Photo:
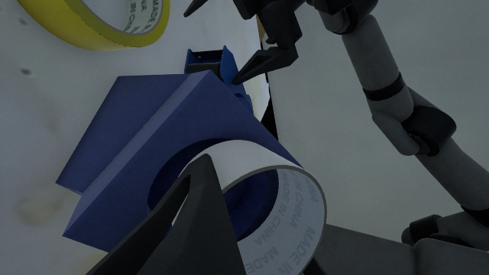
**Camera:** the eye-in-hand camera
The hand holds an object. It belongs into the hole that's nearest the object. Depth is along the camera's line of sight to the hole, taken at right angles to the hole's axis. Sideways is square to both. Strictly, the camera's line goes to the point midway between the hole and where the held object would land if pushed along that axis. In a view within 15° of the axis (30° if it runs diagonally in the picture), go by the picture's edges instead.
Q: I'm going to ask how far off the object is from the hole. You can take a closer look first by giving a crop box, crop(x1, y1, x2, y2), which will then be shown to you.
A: crop(150, 45, 380, 275)
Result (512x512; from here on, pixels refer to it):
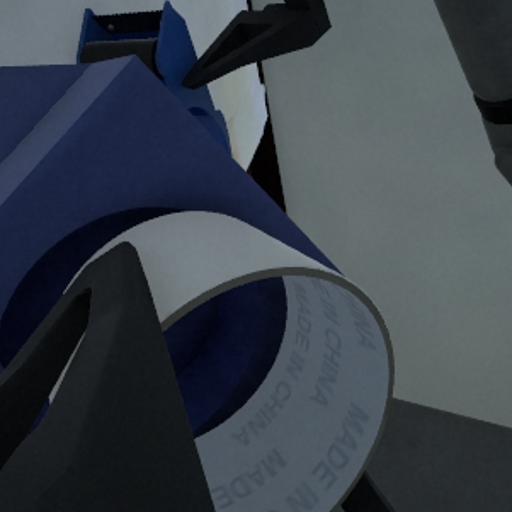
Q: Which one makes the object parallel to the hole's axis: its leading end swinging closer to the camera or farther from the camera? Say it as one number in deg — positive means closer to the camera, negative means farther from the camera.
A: 0
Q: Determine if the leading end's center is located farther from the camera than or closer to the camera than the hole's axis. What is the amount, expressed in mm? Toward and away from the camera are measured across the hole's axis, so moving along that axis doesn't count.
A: 6.2 mm farther
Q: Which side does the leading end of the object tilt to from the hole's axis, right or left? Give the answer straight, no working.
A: Right
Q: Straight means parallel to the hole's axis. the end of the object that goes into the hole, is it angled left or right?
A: right
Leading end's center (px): (182, 338)
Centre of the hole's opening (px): (144, 340)
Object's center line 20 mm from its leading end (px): (210, 374)
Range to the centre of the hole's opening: 14.8 cm
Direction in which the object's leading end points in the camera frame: [-0.42, -0.23, 0.87]
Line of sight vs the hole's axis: 34 degrees
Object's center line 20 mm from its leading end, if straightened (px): (212, 373)
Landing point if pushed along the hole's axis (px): (178, 333)
